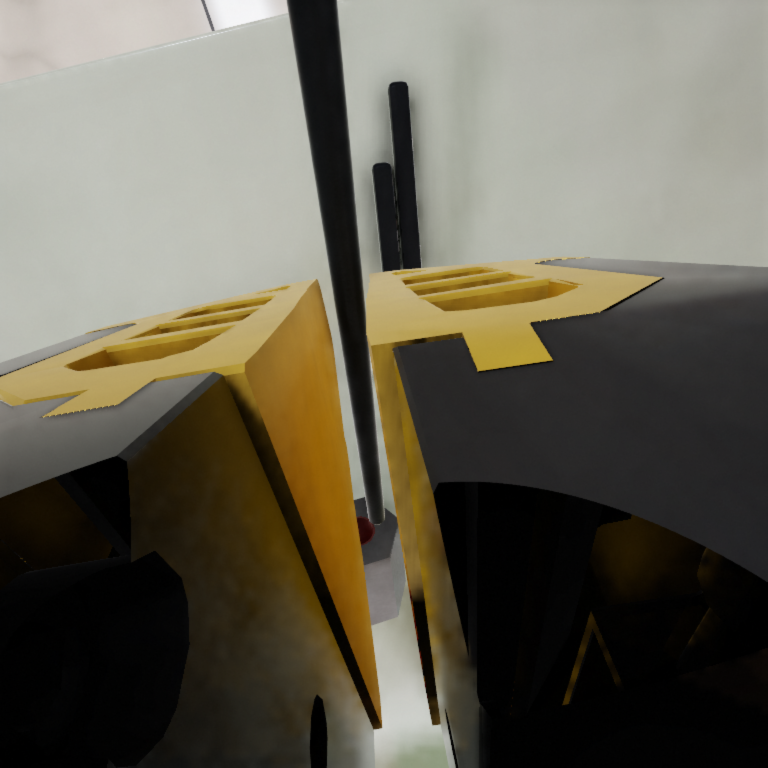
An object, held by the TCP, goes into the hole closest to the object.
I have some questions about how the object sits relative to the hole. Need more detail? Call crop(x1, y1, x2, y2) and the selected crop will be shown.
crop(280, 440, 460, 620)
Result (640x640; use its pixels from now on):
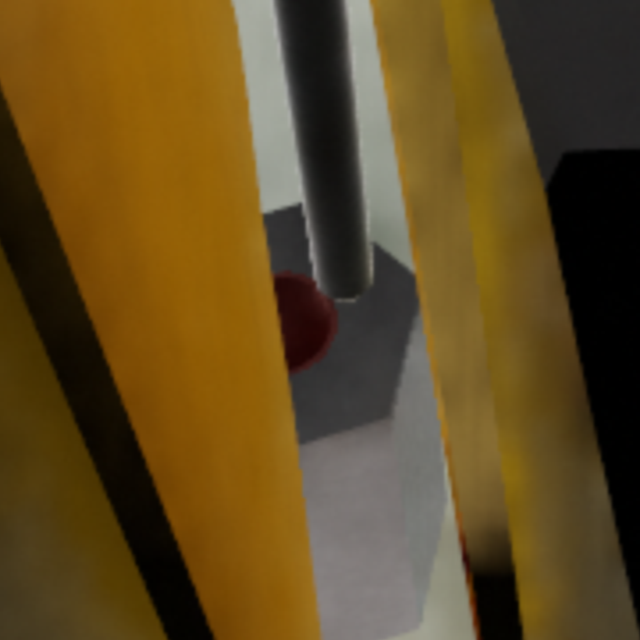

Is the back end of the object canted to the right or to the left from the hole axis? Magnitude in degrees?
1 degree right

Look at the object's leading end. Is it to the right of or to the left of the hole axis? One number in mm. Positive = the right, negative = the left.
5.7

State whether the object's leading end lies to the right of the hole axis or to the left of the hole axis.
right

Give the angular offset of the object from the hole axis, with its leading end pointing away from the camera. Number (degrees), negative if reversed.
-5

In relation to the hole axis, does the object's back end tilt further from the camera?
yes

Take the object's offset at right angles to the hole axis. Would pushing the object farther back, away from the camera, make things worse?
No
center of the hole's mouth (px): [279, 323]
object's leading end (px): [345, 285]
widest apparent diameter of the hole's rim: 106 px
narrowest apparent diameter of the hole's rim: 92 px
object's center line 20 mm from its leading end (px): [323, 107]
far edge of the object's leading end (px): [340, 262]
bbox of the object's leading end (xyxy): [316, 261, 374, 310]
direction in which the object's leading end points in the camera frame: [0.07, 0.79, 0.61]
